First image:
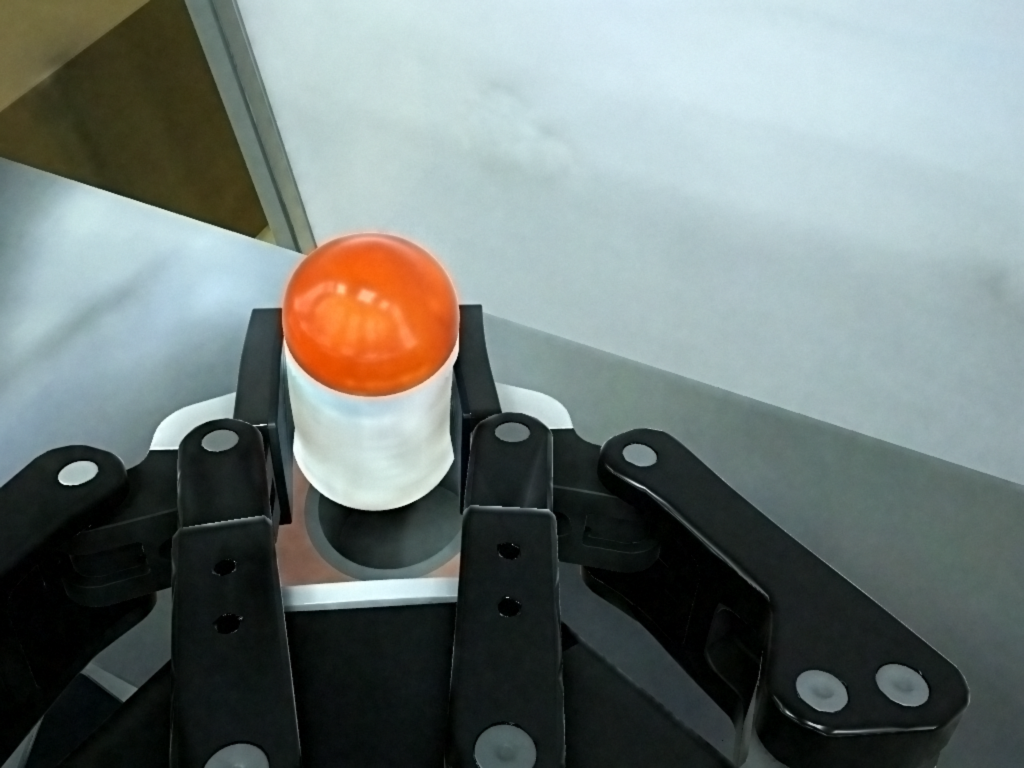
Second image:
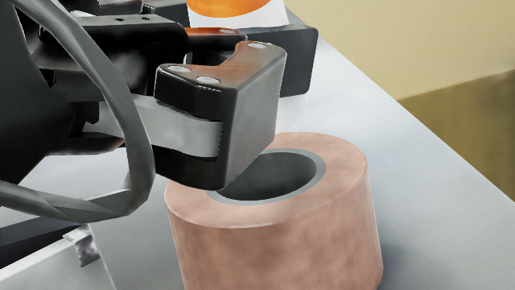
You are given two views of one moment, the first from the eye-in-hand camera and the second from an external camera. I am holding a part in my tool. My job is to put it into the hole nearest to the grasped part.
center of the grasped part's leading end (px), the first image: (376, 436)
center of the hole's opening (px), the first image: (394, 498)
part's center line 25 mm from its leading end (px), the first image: (374, 379)
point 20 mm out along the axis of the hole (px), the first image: (379, 452)
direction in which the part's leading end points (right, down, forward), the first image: [-0.11, 0.48, 0.87]
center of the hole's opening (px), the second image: (264, 175)
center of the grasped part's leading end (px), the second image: (256, 110)
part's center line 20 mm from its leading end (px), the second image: (246, 60)
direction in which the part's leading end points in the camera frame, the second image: [0.16, 0.78, 0.60]
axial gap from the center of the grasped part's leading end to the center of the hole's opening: 23 mm
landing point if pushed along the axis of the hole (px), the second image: (268, 173)
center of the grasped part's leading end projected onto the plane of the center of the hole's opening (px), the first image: (393, 491)
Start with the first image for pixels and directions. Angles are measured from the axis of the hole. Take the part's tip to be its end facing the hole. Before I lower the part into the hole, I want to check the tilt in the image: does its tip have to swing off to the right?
Yes
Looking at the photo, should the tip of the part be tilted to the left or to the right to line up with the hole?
To the right.
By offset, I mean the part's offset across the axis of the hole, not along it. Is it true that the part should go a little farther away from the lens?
No
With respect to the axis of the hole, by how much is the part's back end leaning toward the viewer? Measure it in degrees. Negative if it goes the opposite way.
11.1
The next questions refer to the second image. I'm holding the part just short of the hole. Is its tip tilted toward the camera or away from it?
Away from the camera.
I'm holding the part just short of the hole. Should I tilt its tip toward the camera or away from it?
Toward the camera.
